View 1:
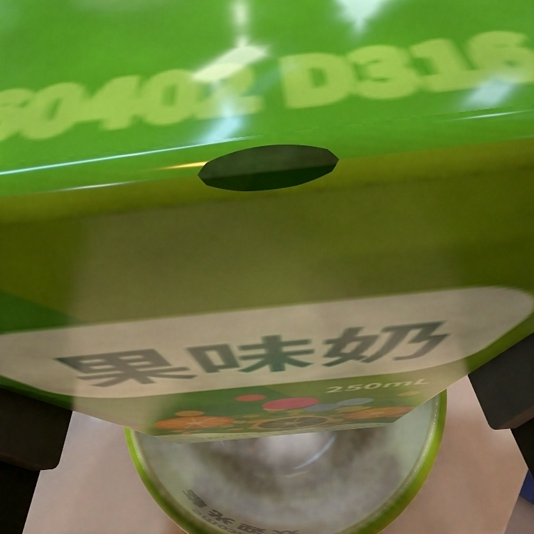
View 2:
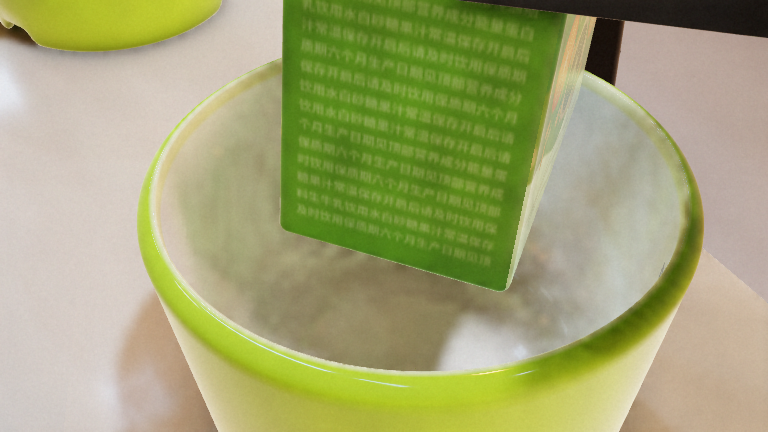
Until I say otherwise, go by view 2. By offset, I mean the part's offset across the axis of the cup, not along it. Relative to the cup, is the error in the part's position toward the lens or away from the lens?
Toward the lens
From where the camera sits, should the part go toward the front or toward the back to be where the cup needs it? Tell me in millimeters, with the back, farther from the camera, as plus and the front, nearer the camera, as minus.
+1.1 mm
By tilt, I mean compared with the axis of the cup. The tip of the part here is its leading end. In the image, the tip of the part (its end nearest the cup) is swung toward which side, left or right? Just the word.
left
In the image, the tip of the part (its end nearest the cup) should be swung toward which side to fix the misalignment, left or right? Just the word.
right
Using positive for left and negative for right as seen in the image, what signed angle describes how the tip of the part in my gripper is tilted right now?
5°
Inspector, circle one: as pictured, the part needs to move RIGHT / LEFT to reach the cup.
Left
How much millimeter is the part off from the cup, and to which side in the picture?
4.4 mm to the right
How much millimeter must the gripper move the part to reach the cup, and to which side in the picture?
4.4 mm to the left
